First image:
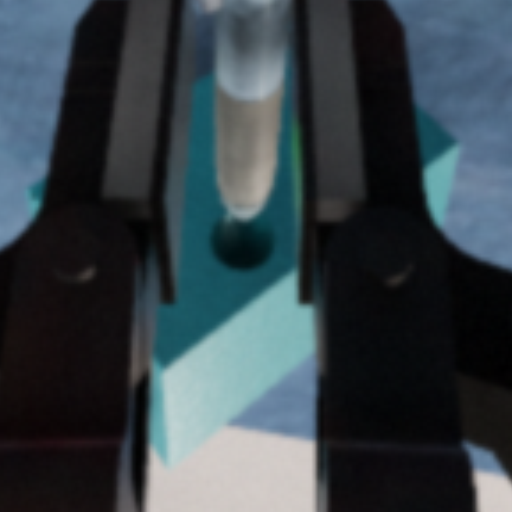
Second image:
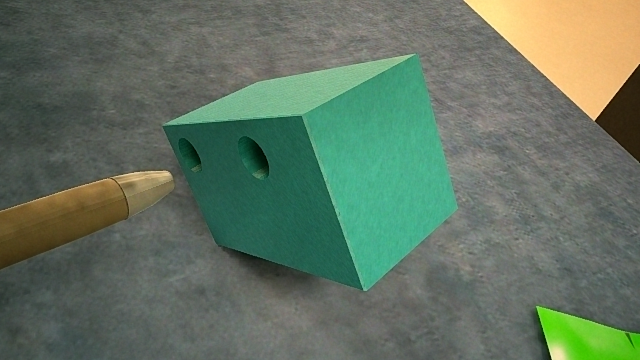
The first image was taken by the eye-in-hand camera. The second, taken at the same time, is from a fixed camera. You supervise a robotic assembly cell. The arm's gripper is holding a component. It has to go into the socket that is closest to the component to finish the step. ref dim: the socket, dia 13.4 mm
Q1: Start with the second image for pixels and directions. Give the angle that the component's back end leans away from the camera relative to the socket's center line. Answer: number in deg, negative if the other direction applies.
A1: -9
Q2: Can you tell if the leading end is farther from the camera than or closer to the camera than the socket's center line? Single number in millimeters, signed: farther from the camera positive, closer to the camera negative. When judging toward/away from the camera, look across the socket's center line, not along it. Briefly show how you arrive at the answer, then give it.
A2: The second image: leading end at (170, 179), socket at (253, 158)
The first image: leading end at (243, 207), socket at (242, 239)
Let g be the gap along the axis, d the offset away from the second image's camera, and s the offset downward in the second image
s ≈ -5.2 mm
In the second image it looks 19.4 mm out along the axis: 0.88 g + 0.47 d + 0.01 s = 19.4
In the first image it looks 0.0 mm across the axis (right is positive): 0.58 d - 0.82 s = 0.0
Solving: g = 26.0 mm, d = -7.4 mm
Final answer: -7.4
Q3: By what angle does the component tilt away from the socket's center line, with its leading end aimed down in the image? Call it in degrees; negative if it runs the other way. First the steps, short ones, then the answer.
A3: Leading end at (170, 179)
30 mm back along its center line: (36, 227)
If it were straight, that would be at (41, 247)
The difference has a component of 19.4 px up in the image
At about 5.13 px/mm, that's 19.4 / 5.13 = 3.8 mm
Its back end leans asin(3.8 / 30) = 7° that way, so its leading end points down in the image
Final answer: +7
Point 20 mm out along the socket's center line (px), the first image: (244, 183)
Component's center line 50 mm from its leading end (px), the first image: (249, 85)
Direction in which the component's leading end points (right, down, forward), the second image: [0.65, -0.31, 0.69]
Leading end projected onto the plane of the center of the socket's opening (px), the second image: (255, 135)
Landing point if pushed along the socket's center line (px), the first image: (242, 281)
